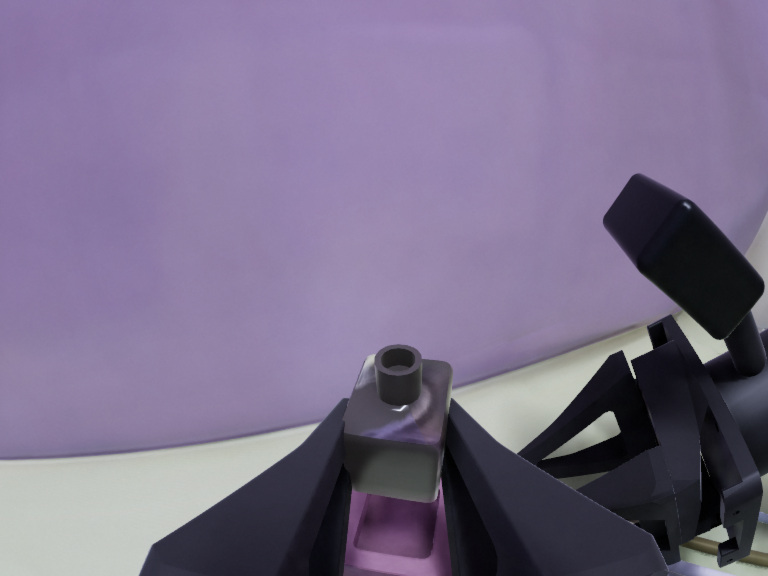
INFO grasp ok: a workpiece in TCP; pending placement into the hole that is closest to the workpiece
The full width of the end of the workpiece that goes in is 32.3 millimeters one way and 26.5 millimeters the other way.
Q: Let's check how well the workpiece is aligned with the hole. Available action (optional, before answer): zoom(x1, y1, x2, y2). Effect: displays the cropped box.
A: zoom(290, 236, 630, 576)
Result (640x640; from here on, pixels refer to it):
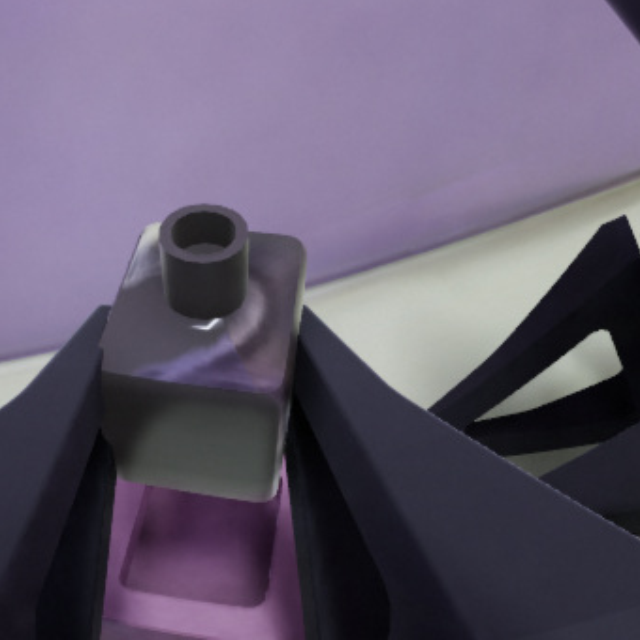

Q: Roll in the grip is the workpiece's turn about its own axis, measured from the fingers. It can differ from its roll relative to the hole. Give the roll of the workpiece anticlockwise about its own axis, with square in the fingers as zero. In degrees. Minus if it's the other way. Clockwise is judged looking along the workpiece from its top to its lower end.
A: -12

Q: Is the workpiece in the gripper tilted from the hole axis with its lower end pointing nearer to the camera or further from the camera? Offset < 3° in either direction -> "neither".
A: further

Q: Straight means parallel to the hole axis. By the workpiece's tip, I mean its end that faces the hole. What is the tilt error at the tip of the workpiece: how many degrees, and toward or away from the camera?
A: 4° away from the camera

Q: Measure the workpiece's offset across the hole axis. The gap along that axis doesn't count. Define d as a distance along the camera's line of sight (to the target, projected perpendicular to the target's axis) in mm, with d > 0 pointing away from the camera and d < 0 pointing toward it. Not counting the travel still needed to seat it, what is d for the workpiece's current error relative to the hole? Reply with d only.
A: -4.1

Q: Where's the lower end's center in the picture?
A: (209, 416)

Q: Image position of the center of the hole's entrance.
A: (205, 528)

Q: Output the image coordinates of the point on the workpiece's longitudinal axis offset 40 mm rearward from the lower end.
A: (214, 243)

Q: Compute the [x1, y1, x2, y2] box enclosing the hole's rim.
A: [115, 453, 284, 610]

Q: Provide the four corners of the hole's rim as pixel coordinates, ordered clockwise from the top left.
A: (154, 453), (284, 471), (265, 610), (115, 587)

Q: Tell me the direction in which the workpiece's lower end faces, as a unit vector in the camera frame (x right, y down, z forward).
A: [0.01, 0.86, 0.52]

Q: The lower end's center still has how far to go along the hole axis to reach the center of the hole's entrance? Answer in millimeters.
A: 46.5 mm

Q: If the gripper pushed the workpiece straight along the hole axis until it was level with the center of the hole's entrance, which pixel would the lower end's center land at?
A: (204, 544)
